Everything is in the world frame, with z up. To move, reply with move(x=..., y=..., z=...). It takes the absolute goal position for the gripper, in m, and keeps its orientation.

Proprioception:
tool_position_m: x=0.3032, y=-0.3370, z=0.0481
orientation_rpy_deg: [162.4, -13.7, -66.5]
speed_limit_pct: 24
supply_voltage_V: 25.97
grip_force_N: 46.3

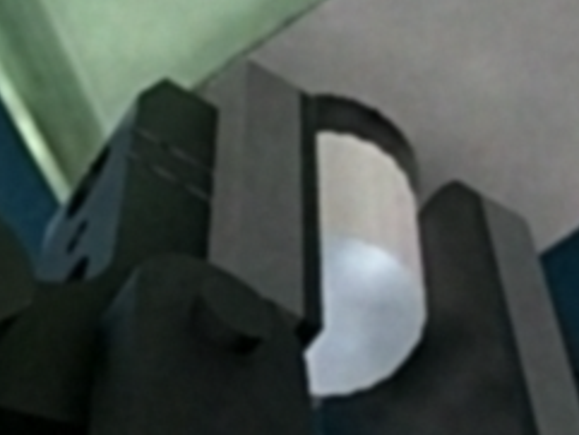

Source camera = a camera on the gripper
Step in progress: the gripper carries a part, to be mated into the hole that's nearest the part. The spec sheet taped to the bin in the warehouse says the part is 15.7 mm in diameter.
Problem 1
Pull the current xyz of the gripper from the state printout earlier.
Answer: x=0.3032, y=-0.3370, z=0.0481
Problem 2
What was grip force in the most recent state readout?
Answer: 46.3 N
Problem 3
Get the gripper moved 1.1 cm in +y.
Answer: move(x=0.3032, y=-0.3260, z=0.0481)
